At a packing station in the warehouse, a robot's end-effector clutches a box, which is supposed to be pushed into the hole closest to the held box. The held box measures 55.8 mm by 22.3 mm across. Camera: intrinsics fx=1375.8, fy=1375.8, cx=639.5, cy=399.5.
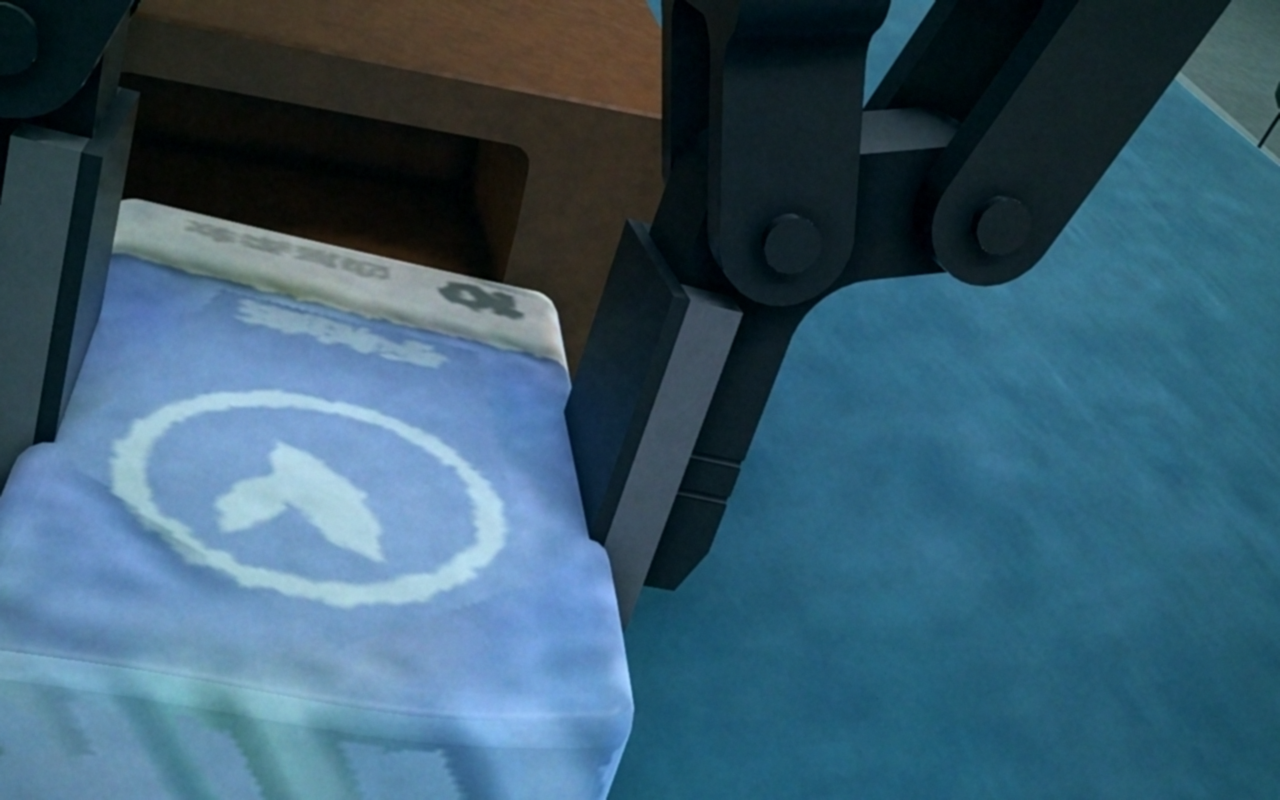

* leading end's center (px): (333, 318)
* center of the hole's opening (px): (315, 193)
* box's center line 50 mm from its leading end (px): (310, 580)
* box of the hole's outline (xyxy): [70, 72, 528, 292]
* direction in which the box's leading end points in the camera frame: [-0.14, -0.54, 0.83]
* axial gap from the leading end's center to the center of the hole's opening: 26.7 mm
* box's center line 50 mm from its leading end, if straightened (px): (381, 641)
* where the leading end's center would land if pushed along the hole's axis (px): (315, 194)
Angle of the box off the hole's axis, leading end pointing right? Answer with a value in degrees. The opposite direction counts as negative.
+6
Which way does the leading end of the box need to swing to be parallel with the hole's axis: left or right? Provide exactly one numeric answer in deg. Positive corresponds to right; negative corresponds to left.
-6
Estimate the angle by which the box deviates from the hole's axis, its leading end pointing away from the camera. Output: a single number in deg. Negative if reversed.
+11
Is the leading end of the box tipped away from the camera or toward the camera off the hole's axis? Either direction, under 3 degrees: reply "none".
away
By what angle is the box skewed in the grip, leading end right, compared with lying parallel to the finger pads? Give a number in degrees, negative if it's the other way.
0
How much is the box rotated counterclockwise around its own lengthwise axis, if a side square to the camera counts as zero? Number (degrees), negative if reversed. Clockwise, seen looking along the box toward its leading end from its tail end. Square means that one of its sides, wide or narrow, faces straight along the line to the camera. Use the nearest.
-8
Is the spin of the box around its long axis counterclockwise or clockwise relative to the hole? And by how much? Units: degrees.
clockwise, 1 degree
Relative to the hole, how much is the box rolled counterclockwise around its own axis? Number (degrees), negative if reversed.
-1
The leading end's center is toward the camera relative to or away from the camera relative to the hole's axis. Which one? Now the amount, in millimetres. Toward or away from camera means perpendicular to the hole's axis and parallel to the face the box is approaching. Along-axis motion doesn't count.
away, 0.2 mm
